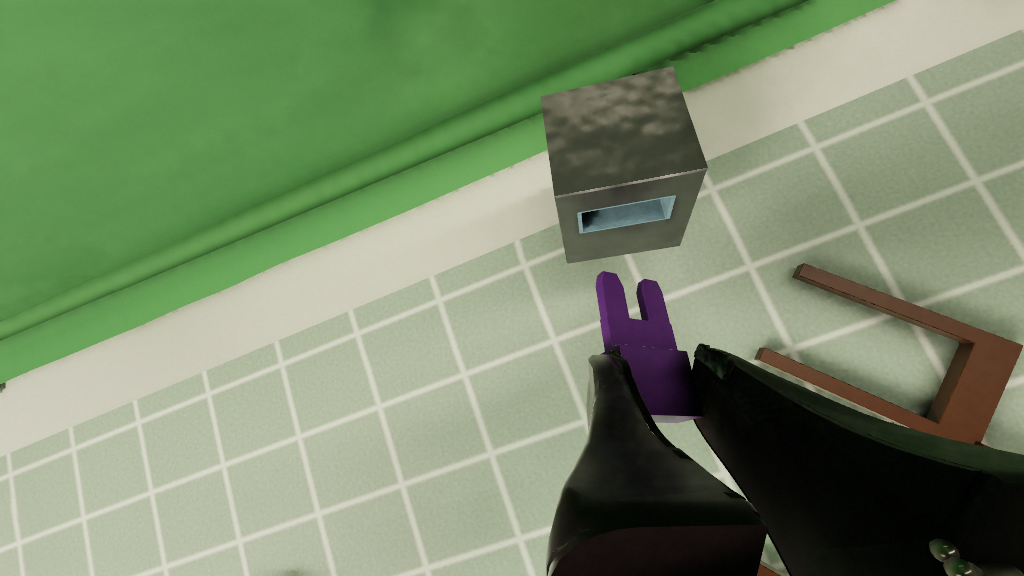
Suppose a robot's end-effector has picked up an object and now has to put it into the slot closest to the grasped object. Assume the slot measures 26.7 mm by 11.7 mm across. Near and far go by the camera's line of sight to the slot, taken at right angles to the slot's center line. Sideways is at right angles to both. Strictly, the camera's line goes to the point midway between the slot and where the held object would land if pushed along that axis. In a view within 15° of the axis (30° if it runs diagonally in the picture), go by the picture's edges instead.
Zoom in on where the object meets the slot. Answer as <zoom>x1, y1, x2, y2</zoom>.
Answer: <zoom>450, 130, 840, 520</zoom>
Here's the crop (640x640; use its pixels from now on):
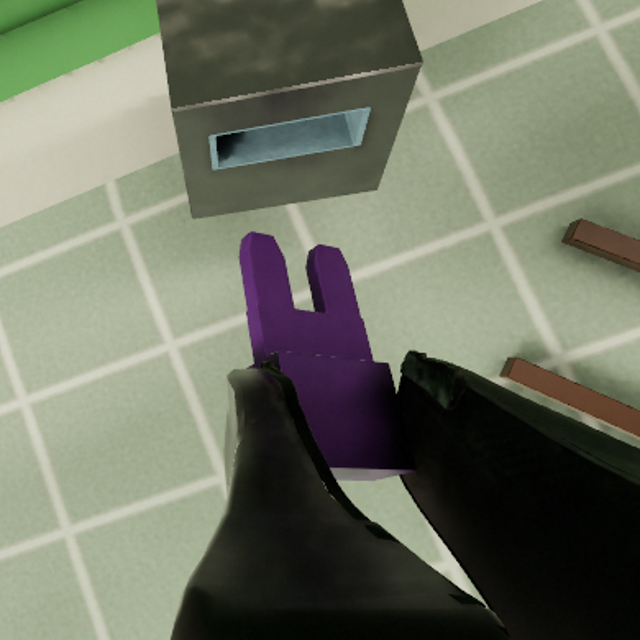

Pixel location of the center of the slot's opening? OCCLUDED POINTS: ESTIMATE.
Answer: (286, 140)

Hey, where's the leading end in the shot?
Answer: (291, 242)

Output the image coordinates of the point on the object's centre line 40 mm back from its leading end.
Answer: (330, 434)

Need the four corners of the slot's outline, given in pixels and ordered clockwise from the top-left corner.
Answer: (215, 136), (363, 109), (354, 144), (218, 167)

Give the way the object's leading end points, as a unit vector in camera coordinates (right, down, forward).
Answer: [-0.04, -0.88, 0.46]

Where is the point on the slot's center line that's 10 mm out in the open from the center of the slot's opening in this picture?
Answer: (296, 185)

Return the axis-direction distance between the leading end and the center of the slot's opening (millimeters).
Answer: 13.1 mm

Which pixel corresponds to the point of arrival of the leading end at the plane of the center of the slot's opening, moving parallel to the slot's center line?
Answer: (279, 188)

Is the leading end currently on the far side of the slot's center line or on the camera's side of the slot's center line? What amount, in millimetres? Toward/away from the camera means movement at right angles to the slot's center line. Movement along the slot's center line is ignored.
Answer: Far side, 18.3 mm

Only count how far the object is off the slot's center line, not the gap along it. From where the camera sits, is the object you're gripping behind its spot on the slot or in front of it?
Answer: Behind

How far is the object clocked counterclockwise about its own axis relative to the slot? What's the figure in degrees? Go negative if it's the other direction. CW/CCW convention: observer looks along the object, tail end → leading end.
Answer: -35

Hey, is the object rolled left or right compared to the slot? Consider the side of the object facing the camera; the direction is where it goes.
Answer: Right

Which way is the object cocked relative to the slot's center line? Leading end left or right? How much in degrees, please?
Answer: 0 degrees

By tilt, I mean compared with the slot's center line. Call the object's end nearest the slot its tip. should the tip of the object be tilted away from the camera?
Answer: no

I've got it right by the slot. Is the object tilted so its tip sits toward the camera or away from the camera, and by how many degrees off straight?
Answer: Tip away from the camera, 4°

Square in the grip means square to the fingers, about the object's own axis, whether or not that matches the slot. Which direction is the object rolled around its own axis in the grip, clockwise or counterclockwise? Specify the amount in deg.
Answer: Clockwise, 21 degrees
